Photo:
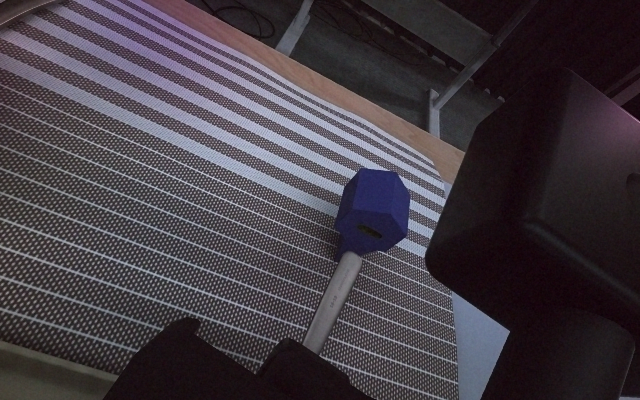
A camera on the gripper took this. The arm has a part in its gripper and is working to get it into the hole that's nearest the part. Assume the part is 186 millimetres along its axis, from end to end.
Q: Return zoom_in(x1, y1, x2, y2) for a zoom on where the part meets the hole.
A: zoom_in(270, 210, 420, 360)
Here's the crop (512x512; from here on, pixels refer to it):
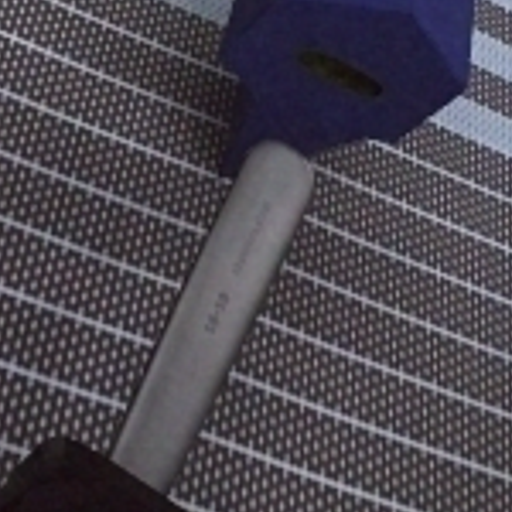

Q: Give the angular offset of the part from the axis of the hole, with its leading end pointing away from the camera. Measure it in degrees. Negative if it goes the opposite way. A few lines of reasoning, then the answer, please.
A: If it were straight, the part would be seen about 56° from end-on
It's seen about 56° from end-on
Its back end leans 56 - 56 = 0°
Answer: 0

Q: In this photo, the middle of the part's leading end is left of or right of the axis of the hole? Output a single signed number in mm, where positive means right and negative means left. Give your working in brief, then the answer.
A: Leading end at (292, 148), hole at (340, 73)
Gap along the axis ≈ 17.8 mm
Pushed straight in, it lands at (308, 65)
Its miss has a component of 33.5 px left
Scale that way ≈ 5.71 px/mm
Offset = 33.5 / 5.71 = 5.9 mm
Answer: -5.9

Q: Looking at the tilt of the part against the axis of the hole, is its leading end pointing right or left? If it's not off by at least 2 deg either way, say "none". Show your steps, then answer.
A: Leading end at (292, 148)
50 mm back along its center line: (164, 412)
If it were straight, that would be at (235, 439)
The difference has a component of 74.6 px left
At about 7.1 px/mm, that's 74.6 / 7.1 = 10.5 mm
Its back end leans asin(10.5 / 50) = 12° that way, so its leading end points right
Answer: Right
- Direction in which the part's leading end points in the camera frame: [0.42, -0.66, 0.62]
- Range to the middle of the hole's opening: 21.9 cm
